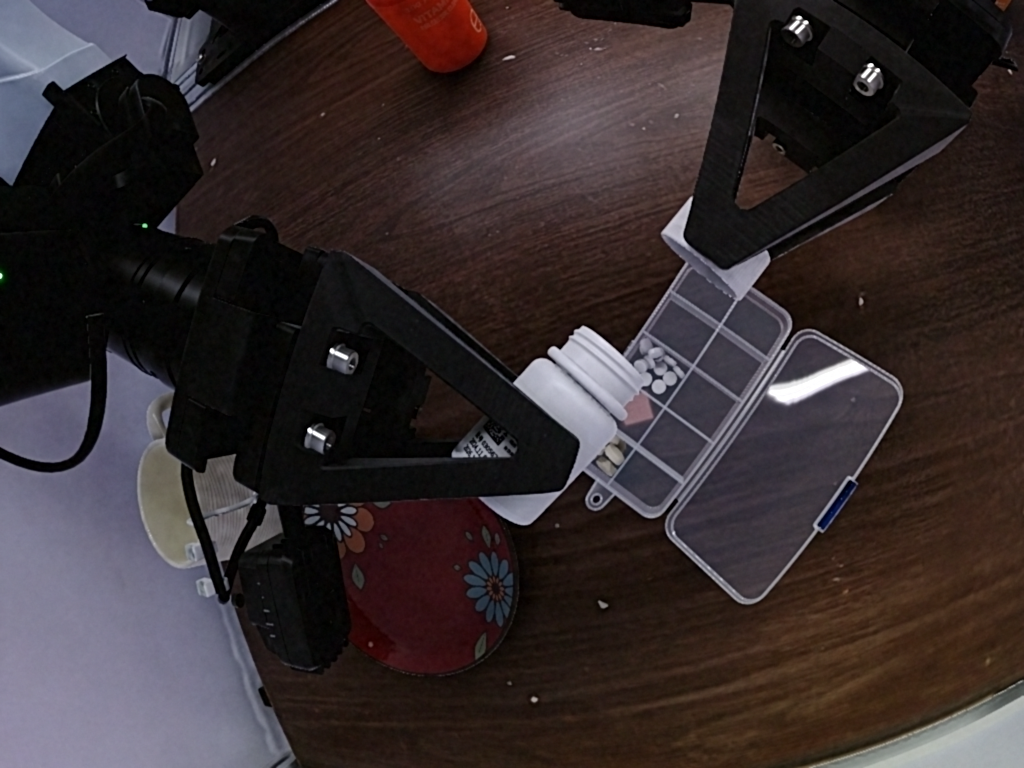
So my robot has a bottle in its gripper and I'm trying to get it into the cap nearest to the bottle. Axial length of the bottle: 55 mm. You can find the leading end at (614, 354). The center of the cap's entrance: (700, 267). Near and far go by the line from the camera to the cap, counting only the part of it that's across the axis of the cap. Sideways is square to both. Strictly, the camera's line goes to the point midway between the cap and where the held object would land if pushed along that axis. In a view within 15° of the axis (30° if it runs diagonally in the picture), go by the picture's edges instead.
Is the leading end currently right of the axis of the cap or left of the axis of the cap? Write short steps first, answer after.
Leading end at (614, 354), cap at (700, 267)
Gap along the axis ≈ 36.0 mm
Pushed straight in, it lands at (691, 260)
Its miss has a component of 11.1 px left
Scale that way ≈ 3.5 px/mm
Offset = 11.1 / 3.5 = 3.2 mm
So: Left
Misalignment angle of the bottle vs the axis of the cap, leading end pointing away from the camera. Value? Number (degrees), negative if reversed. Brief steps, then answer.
Leading end at (614, 354)
20 mm back along its center line: (568, 404)
If it were straight, that would be at (571, 404)
The difference has a component of 4.1 px towards the camera
At about 0.88 px/mm, that's 4.1 / 0.88 = 4.7 mm
Its back end leans asin(4.7 / 20) = 14° that way, so its leading end points away from the camera
So: 14
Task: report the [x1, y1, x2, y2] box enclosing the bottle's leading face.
[582, 325, 645, 383]
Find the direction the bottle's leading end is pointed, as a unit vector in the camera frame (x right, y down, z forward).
[0.67, -0.74, -0.08]
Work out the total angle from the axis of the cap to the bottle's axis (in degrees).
14
